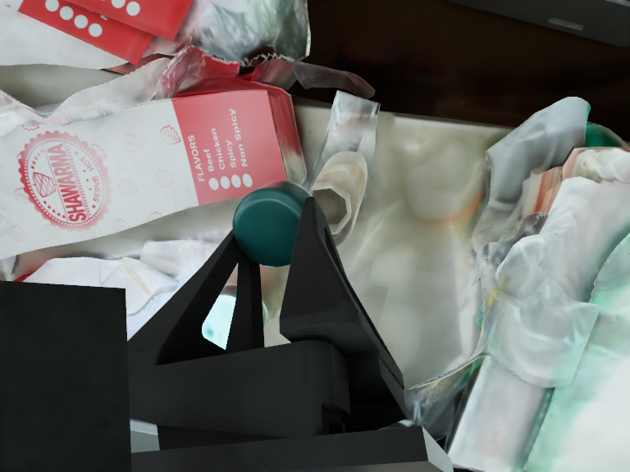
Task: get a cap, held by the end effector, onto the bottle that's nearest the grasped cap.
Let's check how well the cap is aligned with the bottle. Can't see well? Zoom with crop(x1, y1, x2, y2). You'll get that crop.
crop(230, 150, 400, 320)
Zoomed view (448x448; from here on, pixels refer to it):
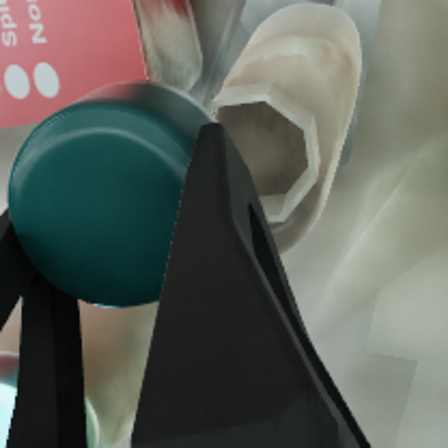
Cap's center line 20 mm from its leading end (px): [110, 207]
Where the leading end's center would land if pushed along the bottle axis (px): [173, 143]
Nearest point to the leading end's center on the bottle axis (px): [229, 198]

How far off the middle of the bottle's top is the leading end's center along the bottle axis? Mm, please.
Can't tell exactly when looking along the axis: roughly 21 to 42 mm. A look from the side would help.
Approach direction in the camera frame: [0.14, -0.29, 0.95]
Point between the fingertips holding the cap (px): [131, 179]
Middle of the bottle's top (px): [248, 162]

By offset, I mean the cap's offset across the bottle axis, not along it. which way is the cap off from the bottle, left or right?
left

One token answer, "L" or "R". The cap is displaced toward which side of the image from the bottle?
L

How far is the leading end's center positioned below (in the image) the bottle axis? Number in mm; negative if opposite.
-3.7

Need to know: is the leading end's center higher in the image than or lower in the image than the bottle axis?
Higher
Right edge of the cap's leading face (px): [237, 180]

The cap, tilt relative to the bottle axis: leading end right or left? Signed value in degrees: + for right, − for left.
3

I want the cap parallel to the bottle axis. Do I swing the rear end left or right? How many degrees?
Right, 3°
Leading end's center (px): [142, 175]
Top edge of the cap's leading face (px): [139, 79]
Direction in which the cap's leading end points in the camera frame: [0.19, -0.31, 0.93]
